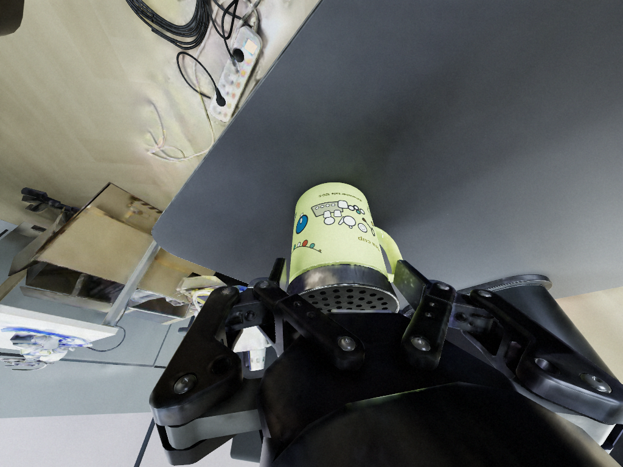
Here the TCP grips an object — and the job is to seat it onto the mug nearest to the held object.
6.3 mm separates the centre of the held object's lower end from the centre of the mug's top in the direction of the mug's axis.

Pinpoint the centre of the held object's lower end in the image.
(337, 292)
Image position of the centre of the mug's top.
(338, 287)
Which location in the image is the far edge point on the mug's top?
(339, 305)
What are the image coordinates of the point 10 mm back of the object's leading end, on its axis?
(339, 304)
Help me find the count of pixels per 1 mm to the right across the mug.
1.1
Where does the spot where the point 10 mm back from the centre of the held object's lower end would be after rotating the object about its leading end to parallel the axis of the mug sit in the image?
(338, 304)
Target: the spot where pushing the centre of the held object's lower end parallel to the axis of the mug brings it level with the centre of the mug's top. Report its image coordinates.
(337, 285)
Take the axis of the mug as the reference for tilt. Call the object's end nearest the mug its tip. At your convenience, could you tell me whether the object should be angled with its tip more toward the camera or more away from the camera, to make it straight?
Toward
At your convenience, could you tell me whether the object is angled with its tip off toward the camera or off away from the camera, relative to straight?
Away
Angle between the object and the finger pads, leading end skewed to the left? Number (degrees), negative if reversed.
0
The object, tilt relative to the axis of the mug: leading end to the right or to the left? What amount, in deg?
1 deg left
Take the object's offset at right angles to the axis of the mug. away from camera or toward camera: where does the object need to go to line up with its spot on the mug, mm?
away from camera, 4 mm
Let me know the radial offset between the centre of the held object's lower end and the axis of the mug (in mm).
4
